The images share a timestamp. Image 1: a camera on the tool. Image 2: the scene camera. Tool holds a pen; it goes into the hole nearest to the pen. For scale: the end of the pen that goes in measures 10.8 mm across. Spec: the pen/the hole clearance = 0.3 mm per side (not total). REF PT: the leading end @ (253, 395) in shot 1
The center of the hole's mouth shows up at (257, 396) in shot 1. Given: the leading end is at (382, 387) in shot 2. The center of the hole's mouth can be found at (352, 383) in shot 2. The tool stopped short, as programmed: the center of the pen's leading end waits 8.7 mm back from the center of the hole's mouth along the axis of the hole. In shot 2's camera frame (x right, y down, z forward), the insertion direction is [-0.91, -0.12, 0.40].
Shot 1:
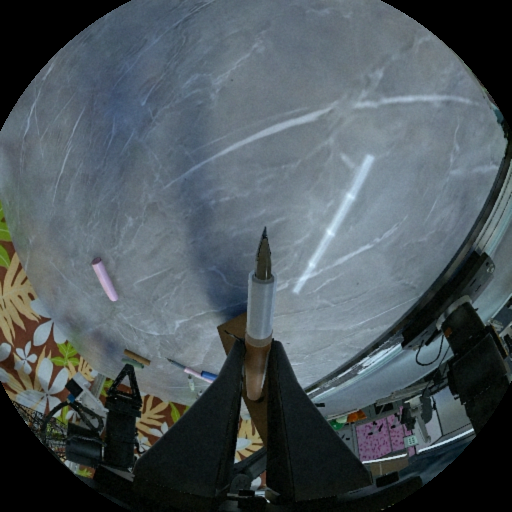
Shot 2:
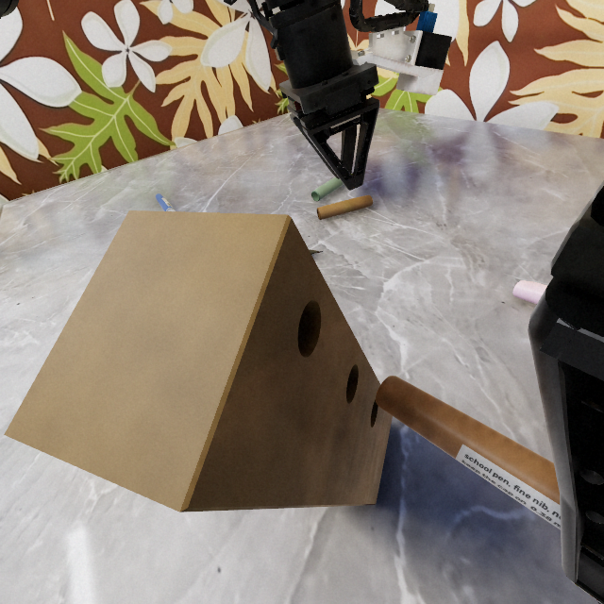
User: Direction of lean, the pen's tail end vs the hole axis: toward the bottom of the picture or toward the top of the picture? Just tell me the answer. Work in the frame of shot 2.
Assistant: down
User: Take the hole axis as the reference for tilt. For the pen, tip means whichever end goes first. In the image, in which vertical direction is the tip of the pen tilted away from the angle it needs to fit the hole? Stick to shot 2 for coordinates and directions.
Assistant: Up
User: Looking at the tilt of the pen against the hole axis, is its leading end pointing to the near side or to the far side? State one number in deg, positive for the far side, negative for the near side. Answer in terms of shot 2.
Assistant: 7
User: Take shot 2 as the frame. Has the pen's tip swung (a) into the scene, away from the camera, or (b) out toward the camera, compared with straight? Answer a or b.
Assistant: a
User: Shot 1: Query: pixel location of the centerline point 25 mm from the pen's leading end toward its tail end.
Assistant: (254, 382)
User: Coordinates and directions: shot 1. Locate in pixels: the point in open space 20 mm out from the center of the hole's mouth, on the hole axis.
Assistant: (248, 390)
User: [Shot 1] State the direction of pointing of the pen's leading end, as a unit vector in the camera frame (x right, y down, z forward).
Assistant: [-0.04, 0.87, 0.48]
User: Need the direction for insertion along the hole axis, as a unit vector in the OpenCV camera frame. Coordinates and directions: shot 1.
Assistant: [0.30, 0.78, 0.54]
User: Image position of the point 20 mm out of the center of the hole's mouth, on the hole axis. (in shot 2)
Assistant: (423, 399)
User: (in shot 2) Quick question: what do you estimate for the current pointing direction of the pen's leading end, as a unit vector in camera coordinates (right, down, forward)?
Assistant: [-0.74, -0.40, 0.54]
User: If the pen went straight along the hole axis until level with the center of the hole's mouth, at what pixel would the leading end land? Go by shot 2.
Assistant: (352, 381)
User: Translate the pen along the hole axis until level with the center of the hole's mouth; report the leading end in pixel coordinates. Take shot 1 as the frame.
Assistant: (257, 397)
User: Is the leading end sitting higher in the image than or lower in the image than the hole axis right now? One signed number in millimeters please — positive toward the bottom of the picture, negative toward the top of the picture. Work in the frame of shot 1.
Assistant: 0.8
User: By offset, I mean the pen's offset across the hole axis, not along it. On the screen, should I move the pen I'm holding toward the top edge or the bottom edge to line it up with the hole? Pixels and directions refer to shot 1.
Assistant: top
